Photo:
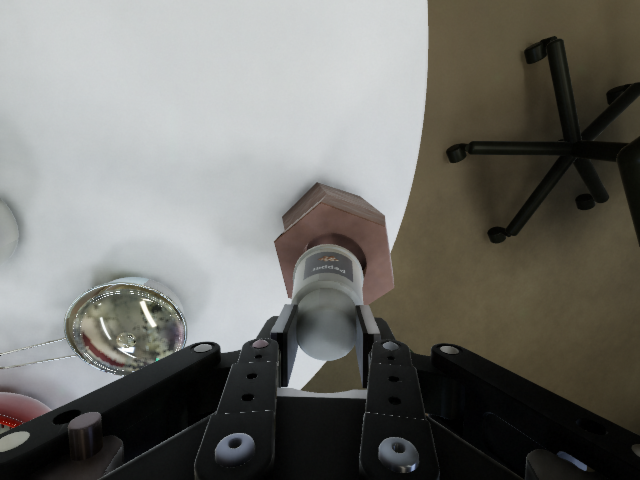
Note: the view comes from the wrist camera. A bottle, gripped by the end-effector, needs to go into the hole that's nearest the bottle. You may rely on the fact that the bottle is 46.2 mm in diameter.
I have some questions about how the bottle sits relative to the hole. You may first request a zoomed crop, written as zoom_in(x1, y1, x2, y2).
zoom_in(230, 230, 450, 450)
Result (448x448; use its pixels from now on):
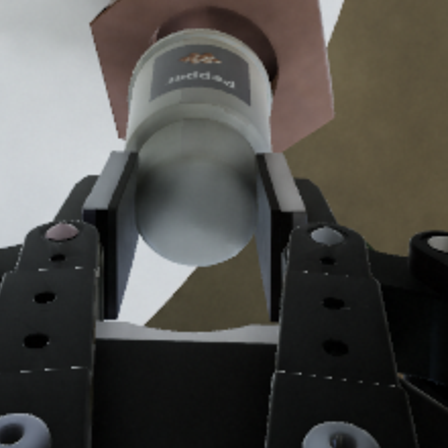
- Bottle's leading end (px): [199, 95]
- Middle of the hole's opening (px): [210, 70]
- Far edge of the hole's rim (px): [190, 126]
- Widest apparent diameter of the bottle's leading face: 141 px
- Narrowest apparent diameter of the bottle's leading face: 131 px
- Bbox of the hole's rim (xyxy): [144, 6, 278, 130]
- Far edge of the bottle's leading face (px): [179, 156]
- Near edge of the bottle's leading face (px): [221, 31]
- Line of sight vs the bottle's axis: 21.9°
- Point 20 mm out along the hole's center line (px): [202, 94]
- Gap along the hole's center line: 22 mm
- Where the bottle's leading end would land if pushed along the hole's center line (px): [209, 69]
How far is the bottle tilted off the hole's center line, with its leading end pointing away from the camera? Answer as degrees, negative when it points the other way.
+6.1
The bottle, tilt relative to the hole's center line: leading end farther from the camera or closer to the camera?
Farther
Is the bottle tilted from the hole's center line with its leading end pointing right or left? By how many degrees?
Left, 6.6°
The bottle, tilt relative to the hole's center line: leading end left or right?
Left
